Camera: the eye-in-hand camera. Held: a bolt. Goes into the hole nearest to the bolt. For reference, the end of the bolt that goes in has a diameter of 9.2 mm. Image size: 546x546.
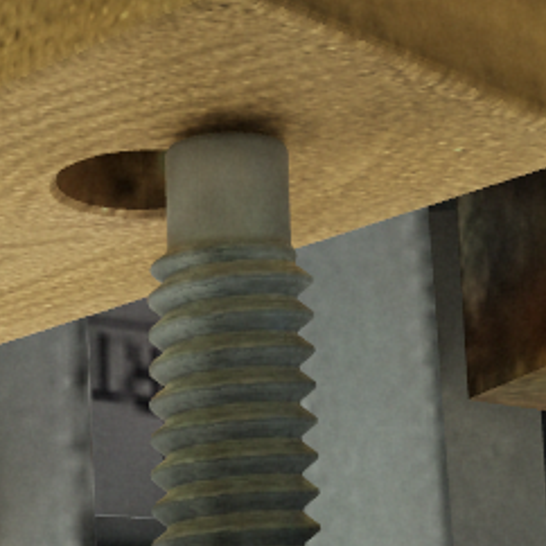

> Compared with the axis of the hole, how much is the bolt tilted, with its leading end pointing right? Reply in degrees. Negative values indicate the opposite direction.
+1
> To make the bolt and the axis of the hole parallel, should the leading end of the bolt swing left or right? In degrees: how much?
left, 1°
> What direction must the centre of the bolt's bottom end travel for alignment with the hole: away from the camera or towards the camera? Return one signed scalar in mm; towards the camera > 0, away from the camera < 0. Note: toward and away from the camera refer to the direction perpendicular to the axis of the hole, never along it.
-9
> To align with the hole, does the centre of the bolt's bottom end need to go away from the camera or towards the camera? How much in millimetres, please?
away, 9 mm
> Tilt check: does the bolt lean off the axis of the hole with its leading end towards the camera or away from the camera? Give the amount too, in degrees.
towards, 7°
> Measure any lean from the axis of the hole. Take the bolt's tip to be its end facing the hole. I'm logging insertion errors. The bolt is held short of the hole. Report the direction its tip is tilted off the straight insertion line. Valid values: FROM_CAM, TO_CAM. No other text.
TO_CAM
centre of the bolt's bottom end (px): [226, 144]
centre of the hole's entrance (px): [145, 184]
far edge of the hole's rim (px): [148, 215]
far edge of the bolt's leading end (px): [226, 159]
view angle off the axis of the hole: 69°
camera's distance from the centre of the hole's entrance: 18.1 cm
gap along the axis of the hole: 1 mm
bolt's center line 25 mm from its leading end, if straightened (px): [241, 494]
